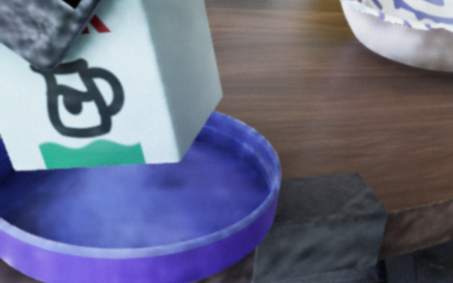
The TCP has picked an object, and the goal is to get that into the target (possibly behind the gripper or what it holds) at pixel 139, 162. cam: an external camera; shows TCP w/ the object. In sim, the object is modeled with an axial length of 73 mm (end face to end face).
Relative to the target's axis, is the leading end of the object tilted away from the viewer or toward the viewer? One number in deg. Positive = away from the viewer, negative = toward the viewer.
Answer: -6
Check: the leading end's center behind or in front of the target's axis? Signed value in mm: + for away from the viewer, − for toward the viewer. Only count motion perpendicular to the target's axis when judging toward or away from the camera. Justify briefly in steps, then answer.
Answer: Leading end at [130, 130], target at [139, 162]
Gap along the axis ≈ 9.1 mm
Pushed straight in, it lands at [130, 154]
Its miss has a component of 8.6 px away from the viewer
Scale that way ≈ 1.54 px/mm
Offset = 8.6 / 1.54 = 5.6 mm
So: 5.6
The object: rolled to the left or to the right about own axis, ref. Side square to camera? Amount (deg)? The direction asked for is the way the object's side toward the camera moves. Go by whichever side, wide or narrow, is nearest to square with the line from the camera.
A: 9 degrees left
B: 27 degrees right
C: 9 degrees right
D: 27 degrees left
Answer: D
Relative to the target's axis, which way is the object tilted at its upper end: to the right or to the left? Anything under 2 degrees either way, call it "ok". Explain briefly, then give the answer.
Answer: Leading end at [130, 130]
30 mm back along its center line: [105, 42]
If it were straight, that would be at [129, 44]
The difference has a component of 24.7 px to the left
At about 3.54 px/mm, that's 24.7 / 3.54 = 7.0 mm
Its upper end leans asin(7.0 / 30) = 13° that way, so its leading end points to the right
So: Left
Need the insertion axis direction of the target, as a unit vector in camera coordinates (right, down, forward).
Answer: [-0.18, 0.87, 0.46]
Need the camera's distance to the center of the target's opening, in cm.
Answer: 21.1 cm
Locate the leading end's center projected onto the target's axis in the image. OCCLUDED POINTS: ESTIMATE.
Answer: [139, 138]
